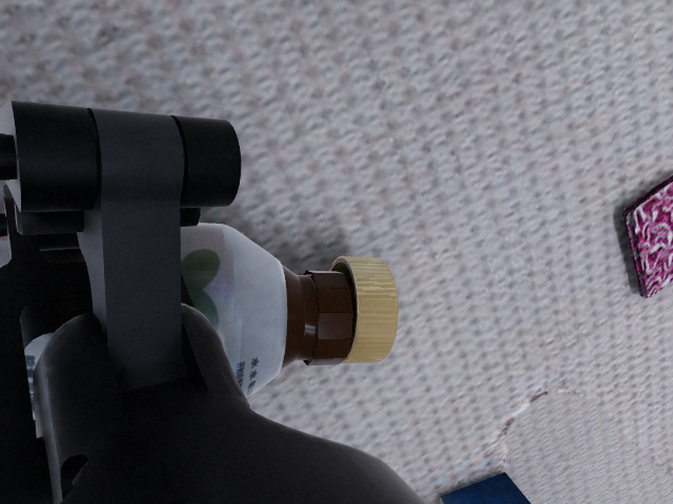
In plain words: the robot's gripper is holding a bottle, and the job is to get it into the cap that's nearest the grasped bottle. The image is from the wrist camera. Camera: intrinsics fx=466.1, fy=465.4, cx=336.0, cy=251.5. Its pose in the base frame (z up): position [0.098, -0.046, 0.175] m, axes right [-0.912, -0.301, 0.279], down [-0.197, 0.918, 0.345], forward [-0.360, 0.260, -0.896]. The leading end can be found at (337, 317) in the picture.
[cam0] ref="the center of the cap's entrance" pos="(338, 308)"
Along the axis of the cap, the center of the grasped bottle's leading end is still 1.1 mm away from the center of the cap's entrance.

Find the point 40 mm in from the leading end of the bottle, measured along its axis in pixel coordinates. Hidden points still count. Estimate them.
(221, 317)
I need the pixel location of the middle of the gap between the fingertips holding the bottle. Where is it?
(54, 297)
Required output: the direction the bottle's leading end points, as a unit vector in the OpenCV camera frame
[0.95, 0.04, 0.30]
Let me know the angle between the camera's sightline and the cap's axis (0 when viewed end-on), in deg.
71°
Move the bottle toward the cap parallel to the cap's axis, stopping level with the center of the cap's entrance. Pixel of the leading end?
(340, 317)
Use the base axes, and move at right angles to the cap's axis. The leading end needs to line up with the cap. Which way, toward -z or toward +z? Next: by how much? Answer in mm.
-z, 3.1 mm
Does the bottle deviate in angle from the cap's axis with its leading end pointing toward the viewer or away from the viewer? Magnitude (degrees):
toward, 1°
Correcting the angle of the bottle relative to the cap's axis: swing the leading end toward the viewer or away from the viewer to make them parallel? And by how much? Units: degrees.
away, 1°
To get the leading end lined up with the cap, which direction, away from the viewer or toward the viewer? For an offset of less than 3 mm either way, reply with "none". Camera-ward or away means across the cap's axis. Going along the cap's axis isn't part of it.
none
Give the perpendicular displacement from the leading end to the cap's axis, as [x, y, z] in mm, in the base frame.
[0.3, -1.6, -3.1]
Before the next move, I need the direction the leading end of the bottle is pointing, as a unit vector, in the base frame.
[-0.99, -0.17, 0.01]
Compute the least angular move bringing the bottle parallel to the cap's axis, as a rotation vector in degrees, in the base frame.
[0, 0, 0]
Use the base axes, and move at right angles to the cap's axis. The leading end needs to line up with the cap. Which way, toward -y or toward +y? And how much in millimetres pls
-y, 1.6 mm
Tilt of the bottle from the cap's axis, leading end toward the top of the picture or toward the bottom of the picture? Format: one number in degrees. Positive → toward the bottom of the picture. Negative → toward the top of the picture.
0
